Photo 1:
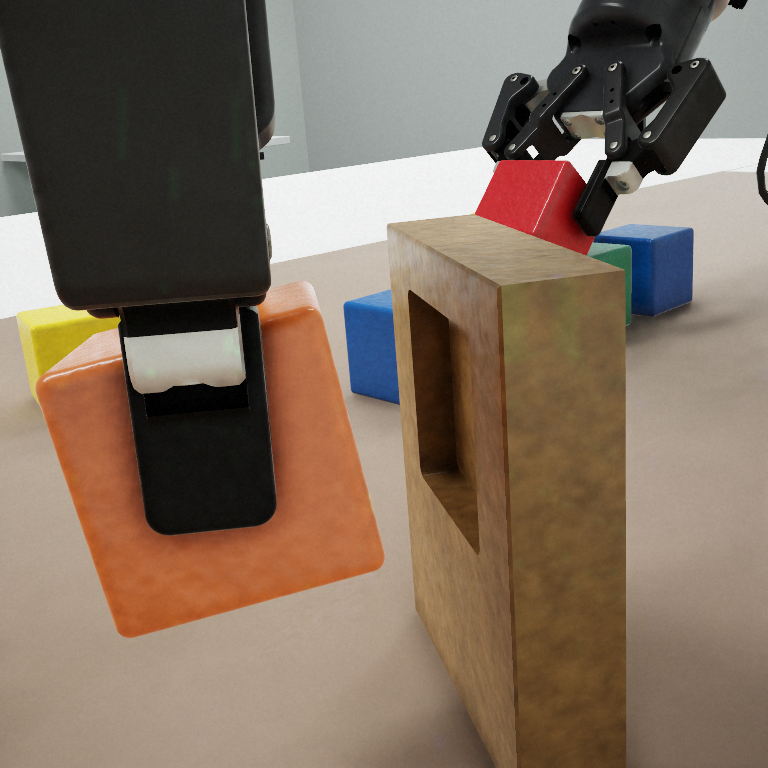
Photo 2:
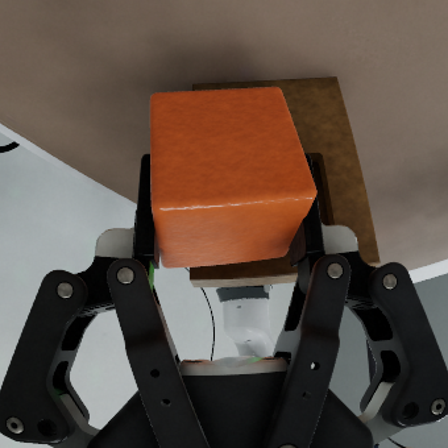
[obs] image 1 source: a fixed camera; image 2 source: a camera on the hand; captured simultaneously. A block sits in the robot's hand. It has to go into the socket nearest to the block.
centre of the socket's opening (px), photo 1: [441, 413]
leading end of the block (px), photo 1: [346, 409]
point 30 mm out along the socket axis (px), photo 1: [315, 432]
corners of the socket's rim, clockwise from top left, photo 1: [407, 287], [468, 333], [480, 559], [420, 474]
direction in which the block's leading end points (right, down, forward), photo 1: [0.97, -0.26, 0.05]
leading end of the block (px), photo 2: [217, 212]
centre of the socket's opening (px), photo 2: [280, 199]
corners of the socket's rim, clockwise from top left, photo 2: [228, 158], [322, 152], [337, 242], [231, 251]
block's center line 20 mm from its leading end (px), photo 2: [221, 187]
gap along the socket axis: 27.1 mm
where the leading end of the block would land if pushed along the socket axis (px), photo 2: [219, 231]
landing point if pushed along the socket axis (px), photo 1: [479, 390]
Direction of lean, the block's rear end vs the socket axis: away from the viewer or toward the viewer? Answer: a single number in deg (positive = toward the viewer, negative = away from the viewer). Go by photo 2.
-10
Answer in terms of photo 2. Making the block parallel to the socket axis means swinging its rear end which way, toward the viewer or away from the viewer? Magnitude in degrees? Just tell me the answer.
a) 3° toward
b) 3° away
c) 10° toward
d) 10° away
c
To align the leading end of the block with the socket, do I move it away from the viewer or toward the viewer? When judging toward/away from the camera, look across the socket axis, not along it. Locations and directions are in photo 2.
away
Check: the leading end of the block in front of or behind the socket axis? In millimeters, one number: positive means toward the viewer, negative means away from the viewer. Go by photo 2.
20.2
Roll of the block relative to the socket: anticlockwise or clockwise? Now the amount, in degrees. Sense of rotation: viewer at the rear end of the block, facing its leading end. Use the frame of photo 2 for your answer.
anticlockwise, 6°
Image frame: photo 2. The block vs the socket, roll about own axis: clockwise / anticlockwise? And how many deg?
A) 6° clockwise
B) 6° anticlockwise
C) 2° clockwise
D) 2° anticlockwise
B
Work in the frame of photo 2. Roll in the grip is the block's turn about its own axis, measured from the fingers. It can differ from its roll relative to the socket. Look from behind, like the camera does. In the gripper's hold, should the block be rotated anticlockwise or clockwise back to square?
It should be rotated clockwise by 5 degrees.
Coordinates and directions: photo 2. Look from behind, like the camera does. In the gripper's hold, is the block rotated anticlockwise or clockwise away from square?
It's rotated anticlockwise by 5 degrees.
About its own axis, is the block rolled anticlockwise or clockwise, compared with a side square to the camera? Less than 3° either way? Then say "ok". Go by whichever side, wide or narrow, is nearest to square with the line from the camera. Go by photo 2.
anticlockwise
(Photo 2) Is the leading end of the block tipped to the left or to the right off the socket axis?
left
